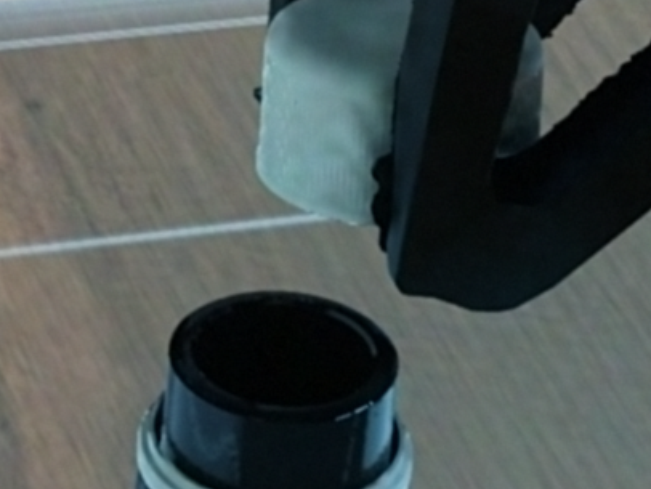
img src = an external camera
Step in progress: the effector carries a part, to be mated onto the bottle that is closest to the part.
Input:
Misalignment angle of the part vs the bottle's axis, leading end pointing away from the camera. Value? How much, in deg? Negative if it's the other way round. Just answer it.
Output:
-9
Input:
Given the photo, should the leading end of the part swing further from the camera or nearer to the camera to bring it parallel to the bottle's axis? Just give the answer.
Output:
further
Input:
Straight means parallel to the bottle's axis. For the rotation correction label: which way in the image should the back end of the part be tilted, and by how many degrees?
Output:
Right, 3°
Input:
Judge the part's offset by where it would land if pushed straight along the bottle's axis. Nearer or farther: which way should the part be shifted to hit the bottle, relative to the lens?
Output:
Nearer
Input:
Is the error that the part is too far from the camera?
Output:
Yes
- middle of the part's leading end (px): (398, 171)
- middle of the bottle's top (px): (284, 351)
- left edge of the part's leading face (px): (256, 163)
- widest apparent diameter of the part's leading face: 284 px
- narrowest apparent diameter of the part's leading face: 115 px
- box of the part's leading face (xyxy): [256, 115, 540, 231]
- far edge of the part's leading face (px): (404, 115)
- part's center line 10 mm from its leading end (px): (403, 83)
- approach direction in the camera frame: [-0.12, 0.82, 0.57]
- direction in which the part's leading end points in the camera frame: [-0.07, 0.90, 0.44]
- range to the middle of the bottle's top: 49.9 cm
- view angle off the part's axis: 66°
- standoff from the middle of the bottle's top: 18.7 mm
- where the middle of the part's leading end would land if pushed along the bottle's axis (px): (382, 318)
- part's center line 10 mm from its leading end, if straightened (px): (407, 90)
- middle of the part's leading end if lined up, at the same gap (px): (298, 203)
